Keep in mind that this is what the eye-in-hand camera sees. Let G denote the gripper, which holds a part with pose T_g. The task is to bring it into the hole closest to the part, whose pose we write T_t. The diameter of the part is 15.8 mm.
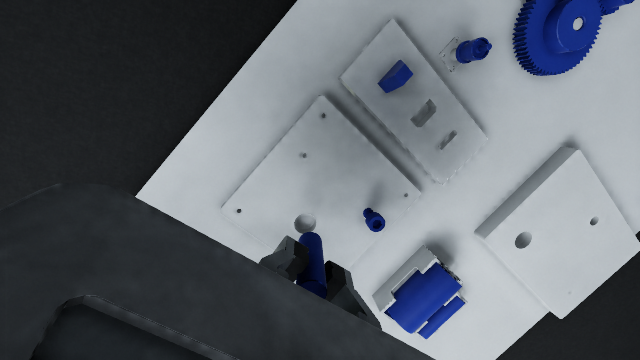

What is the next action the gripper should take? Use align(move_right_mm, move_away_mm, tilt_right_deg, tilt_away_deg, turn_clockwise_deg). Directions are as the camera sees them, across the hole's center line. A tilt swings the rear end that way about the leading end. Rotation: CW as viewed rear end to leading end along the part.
align(-0.1, -1.0, 7, 1, 0)
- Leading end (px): (310, 242)
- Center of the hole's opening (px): (305, 223)
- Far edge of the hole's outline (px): (307, 233)
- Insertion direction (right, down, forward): [-0.16, -0.29, 0.94]
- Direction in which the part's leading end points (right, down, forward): [-0.05, -0.30, 0.95]
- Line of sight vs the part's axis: 31°
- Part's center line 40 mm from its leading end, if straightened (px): (319, 280)
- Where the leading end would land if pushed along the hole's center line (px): (305, 225)
